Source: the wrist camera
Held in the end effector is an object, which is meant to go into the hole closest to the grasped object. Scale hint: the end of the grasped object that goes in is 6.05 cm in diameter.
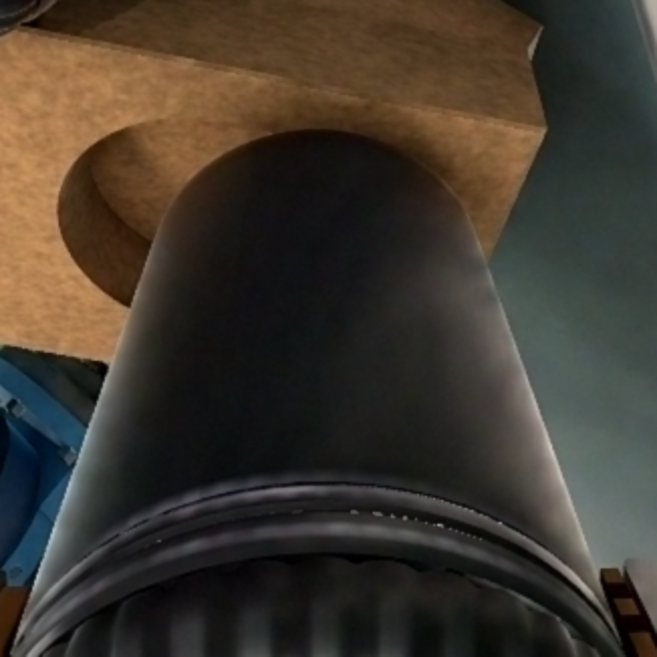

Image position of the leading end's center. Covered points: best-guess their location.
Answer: (316, 265)

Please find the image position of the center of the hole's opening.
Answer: (210, 237)

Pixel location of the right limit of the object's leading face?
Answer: (467, 286)

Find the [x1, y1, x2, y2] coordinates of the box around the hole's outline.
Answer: [57, 117, 363, 334]

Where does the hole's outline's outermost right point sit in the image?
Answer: (361, 261)

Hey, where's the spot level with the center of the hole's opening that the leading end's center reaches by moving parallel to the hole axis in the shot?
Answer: (319, 229)

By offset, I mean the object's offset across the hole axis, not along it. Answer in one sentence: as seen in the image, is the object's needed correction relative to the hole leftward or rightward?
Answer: Its needed correction is leftward.

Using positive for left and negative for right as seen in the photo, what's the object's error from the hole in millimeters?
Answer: -21.2 mm

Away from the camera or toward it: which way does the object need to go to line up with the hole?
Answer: away

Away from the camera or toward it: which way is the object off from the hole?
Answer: toward

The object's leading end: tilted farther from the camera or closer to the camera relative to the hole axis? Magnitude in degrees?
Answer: 14.4 degrees farther

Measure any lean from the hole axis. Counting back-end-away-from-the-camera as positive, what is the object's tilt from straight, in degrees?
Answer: -14.4 degrees

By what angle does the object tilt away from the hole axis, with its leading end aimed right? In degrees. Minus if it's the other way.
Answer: -2.3

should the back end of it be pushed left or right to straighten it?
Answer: left

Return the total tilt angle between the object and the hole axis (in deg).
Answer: 14.6
